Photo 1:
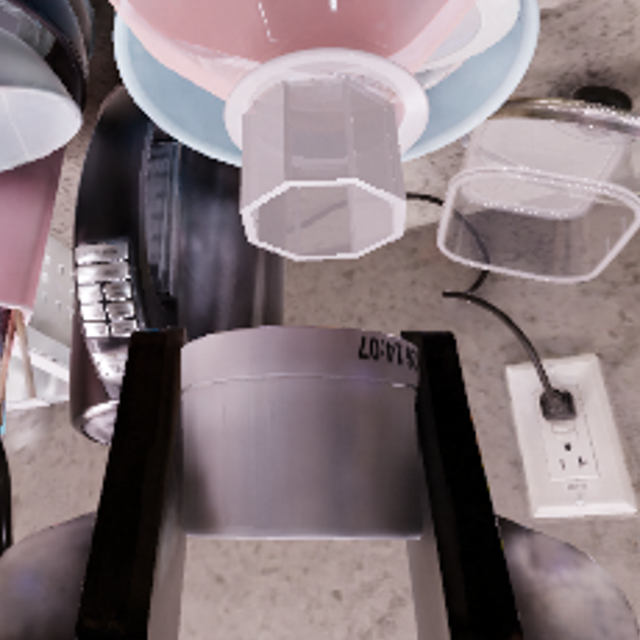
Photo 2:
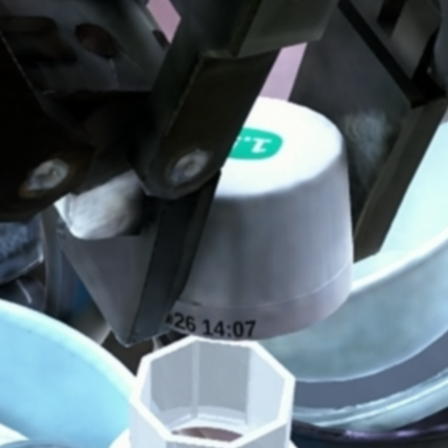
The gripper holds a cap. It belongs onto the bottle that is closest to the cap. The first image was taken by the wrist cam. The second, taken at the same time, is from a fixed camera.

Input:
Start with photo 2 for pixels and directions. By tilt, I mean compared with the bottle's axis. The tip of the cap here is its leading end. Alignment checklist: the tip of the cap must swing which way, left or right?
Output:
left
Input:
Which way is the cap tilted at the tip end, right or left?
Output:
Right
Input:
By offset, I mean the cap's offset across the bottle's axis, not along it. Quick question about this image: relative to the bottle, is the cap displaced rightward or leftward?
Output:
It's displaced rightward.
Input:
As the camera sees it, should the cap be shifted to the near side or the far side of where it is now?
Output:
the near side
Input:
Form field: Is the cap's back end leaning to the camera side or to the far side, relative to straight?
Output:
The back end leans 7° to the far side.
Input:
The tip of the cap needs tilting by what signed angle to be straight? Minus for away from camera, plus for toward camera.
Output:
-7°
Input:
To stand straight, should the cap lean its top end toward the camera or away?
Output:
toward
